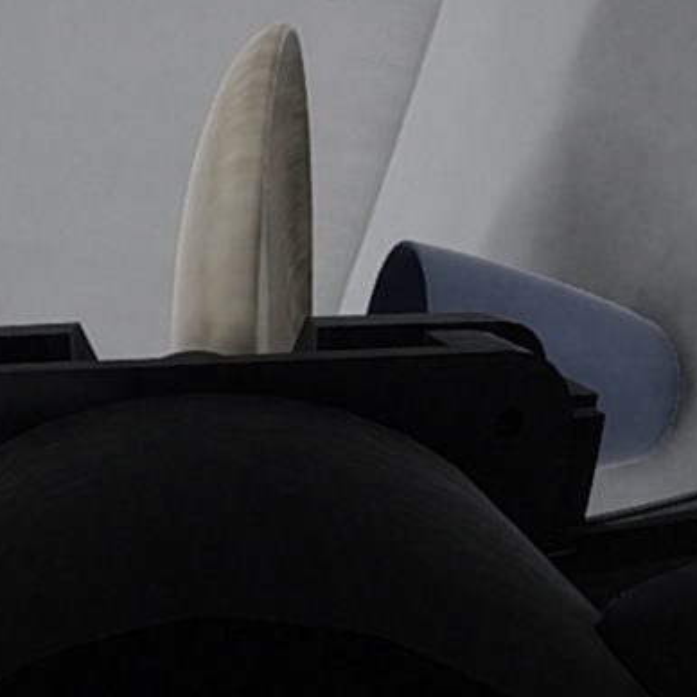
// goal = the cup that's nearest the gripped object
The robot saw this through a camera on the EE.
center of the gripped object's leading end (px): (299, 346)
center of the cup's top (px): (386, 358)
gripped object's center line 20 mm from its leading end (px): (236, 345)
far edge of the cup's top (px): (358, 354)
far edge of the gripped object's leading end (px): (312, 344)
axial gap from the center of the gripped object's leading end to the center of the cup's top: 28.8 mm
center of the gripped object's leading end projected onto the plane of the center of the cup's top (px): (386, 358)
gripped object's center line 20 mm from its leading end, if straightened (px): (235, 338)
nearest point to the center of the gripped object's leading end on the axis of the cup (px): (298, 347)
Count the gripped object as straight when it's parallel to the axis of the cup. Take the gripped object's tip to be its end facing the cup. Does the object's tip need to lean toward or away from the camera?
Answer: It needs to lean away from the camera.
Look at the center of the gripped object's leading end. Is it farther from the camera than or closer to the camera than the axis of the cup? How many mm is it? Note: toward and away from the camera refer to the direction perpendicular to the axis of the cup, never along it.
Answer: closer, 0.2 mm
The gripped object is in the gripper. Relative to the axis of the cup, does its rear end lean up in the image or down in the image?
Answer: down
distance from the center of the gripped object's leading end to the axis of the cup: 0.2 mm
